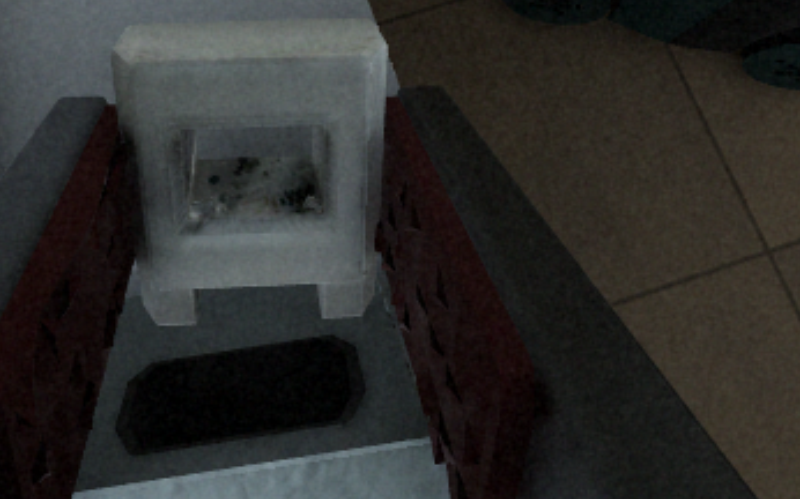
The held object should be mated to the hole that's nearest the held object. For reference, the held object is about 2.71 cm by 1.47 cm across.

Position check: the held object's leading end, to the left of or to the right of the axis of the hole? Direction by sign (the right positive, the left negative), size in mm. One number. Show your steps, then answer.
Leading end at (259, 299), hole at (241, 389)
Gap along the axis ≈ 13.4 mm
Pushed straight in, it lands at (275, 392)
Its miss has a component of 33.3 px to the right
Scale that way ≈ 7.94 px/mm
Offset = 33.3 / 7.94 = 4.2 mm
Final answer: 4.2

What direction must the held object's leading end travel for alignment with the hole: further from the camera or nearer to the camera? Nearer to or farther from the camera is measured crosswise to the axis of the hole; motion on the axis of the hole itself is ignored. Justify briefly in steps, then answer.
Leading end at (259, 299), hole at (241, 389)
Gap along the axis ≈ 13.4 mm
Pushed straight in, it lands at (275, 392)
Its miss has a component of 10.8 px nearer to the camera
Scale that way ≈ 5.14 px/mm
Offset = 10.8 / 5.14 = 2.1 mm
Final answer: further

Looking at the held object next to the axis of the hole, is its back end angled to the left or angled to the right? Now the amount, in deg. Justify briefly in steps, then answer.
Leading end at (259, 299)
30 mm back along its center line: (249, 63)
If it were straight, that would be at (218, 56)
The difference has a component of 27.5 px to the right
At about 9.44 px/mm, that's 27.5 / 9.44 = 2.9 mm
Its back end leans asin(2.9 / 30) = 6° that way, so its leading end points to the left
Final answer: 6° right

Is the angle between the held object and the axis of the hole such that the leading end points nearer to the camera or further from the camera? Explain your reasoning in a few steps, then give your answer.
If it were straight, the held object would be seen about 60° from end-on
It's seen about 51° from end-on
Its back end leans 60 - 51 = 9° nearer to the camera, so its leading end points further from the camera
Final answer: further

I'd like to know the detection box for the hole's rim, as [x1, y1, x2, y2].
[127, 340, 354, 448]

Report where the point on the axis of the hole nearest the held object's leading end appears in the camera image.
(224, 297)
